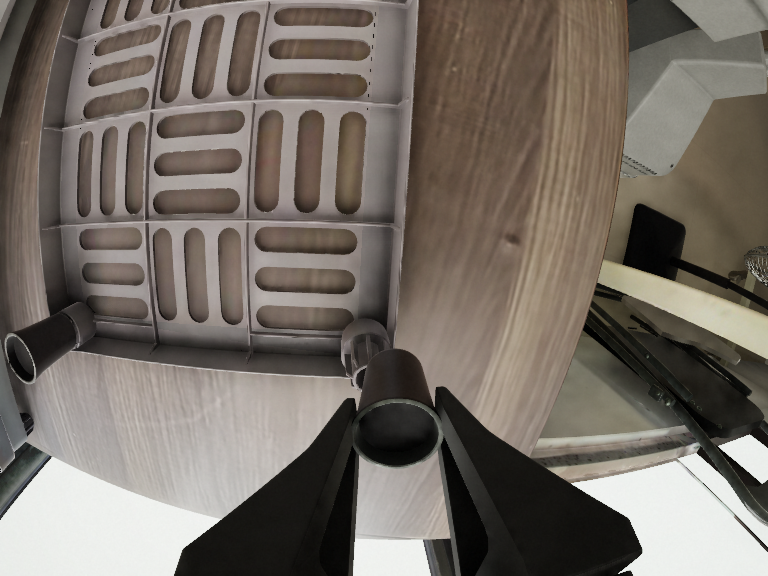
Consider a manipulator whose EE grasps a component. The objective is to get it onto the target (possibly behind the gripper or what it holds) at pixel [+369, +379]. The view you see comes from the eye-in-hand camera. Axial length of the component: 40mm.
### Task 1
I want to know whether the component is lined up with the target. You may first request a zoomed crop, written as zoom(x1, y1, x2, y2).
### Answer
zoom(320, 320, 490, 490)
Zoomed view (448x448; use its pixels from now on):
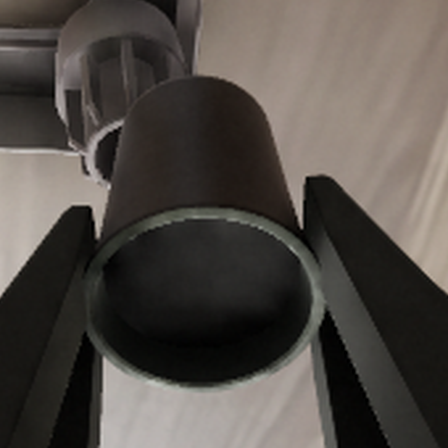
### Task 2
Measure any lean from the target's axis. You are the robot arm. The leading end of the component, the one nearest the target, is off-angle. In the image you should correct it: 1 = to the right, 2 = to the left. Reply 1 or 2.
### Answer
2
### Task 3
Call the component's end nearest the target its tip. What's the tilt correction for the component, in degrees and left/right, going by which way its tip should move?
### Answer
6.3° left
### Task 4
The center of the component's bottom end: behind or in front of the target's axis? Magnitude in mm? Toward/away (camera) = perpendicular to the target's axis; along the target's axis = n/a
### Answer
3 mm in front
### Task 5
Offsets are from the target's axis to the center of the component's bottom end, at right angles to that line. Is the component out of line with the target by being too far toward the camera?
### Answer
Yes
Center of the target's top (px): (130, 156)
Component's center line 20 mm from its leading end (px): (199, 212)
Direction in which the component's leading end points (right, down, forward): [0.00, -0.26, 0.97]
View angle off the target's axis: 30.3 degrees
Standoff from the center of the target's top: 4 mm
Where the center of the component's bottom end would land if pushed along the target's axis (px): (192, 126)
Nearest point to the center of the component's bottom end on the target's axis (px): (132, 169)
